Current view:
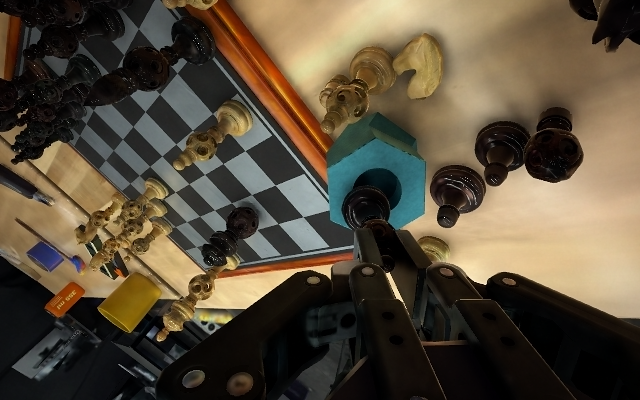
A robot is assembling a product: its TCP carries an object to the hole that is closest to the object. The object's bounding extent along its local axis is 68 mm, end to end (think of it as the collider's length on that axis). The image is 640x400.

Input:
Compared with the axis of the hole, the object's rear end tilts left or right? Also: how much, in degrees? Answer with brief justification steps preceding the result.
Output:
Leading end at [364, 207]
50 mm back along its center line: [378, 248]
If it were straight, that would be at [375, 249]
The difference has a component of 3.1 px right
At about 2.17 px/mm, that's 3.1 / 2.17 = 1.4 mm
Its rear end leans asin(1.4 / 50) = 2° that way, so its leading end points left
Final answer: Right, 2°

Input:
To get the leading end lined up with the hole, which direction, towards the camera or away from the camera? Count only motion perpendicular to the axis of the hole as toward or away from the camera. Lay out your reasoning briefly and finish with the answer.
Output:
Leading end at [364, 207], hole at [376, 192]
Gap along the axis ≈ 2.7 mm
Pushed straight in, it lands at [364, 205]
Its miss has a component of 9.3 px away from the camera
Scale that way ≈ 1.56 px/mm
Offset = 9.3 / 1.56 = 6.0 mm
Final answer: Towards
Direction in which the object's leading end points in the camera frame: [-0.01, -0.36, 0.93]
